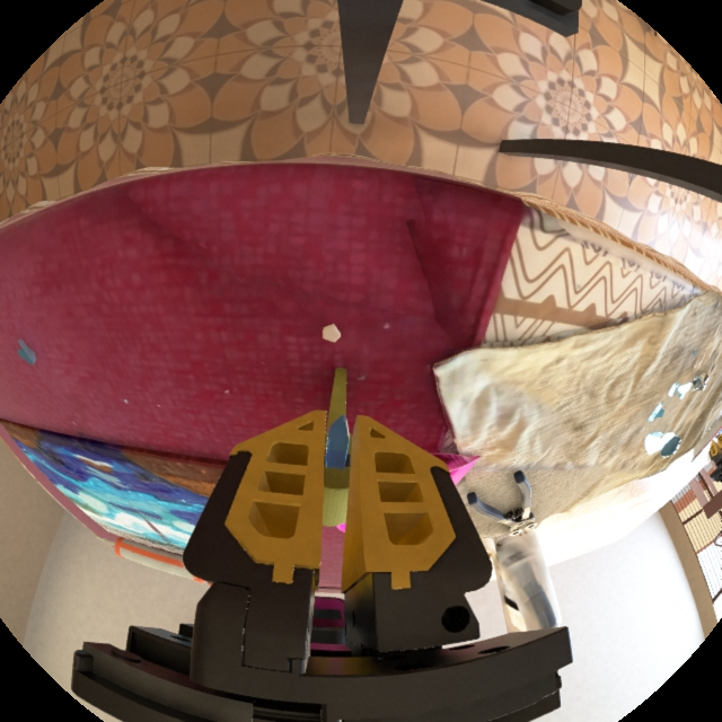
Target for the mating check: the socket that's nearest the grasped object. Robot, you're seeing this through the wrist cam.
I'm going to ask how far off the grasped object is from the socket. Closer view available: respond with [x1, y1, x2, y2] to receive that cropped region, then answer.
[280, 420, 400, 540]
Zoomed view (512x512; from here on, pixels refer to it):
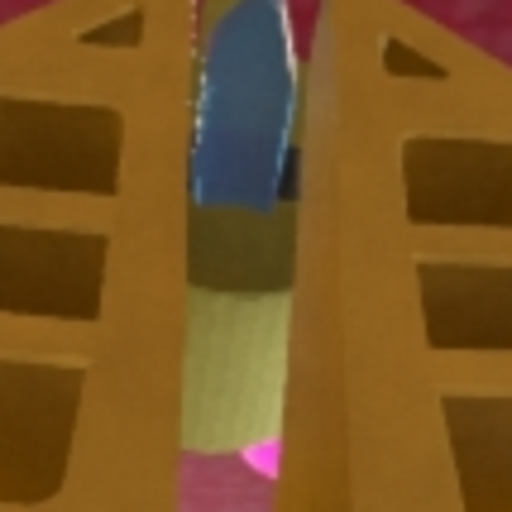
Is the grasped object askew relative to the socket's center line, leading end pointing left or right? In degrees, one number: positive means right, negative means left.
+1
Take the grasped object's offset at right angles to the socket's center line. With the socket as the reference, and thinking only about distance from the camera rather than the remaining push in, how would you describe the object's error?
Closer to the camera than the target
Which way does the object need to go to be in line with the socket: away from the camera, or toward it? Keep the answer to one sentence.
It needs to go away from the camera.
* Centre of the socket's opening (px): x=237, y=161
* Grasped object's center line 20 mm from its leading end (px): x=250, y=79
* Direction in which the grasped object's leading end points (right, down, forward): [-0.13, 0.78, 0.61]
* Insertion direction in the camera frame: [-0.15, 0.80, 0.59]
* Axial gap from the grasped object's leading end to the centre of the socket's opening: 6.7 mm
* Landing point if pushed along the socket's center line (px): x=228, y=232
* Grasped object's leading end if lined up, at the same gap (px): x=242, y=125
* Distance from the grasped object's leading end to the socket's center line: 9.3 mm
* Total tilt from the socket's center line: 2°
